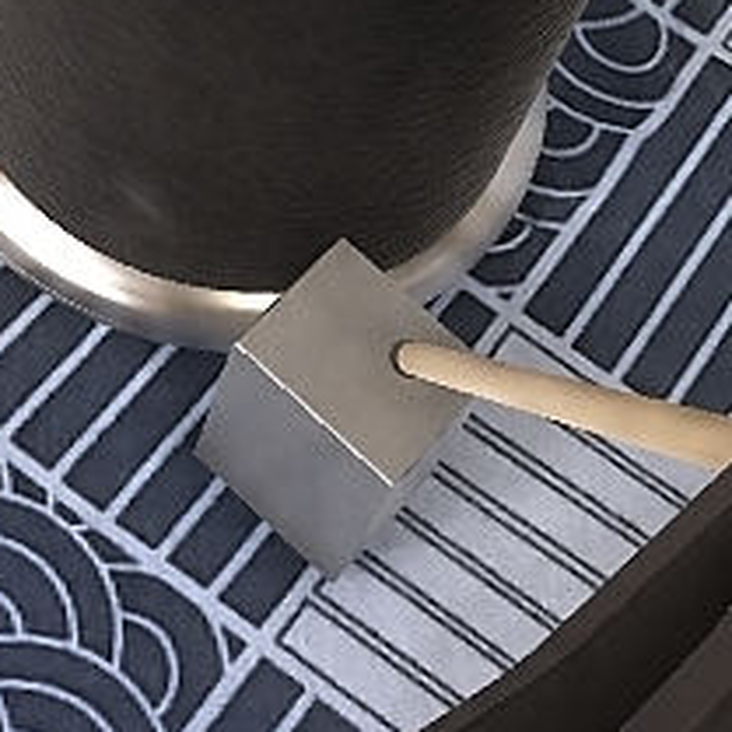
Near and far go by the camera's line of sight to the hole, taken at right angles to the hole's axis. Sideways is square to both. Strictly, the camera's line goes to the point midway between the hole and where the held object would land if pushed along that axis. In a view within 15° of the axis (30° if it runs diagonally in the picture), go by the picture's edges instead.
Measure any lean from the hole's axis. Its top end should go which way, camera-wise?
Away from the camera.
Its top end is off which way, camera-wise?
Toward the camera.
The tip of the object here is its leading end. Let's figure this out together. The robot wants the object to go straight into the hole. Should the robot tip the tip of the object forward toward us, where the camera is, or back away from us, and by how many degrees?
Forward toward us, 22 degrees.
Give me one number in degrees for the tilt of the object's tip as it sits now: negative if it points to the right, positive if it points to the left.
+11°
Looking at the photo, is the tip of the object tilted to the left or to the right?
To the left.
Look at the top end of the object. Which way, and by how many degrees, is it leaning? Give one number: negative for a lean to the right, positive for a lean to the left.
-11°
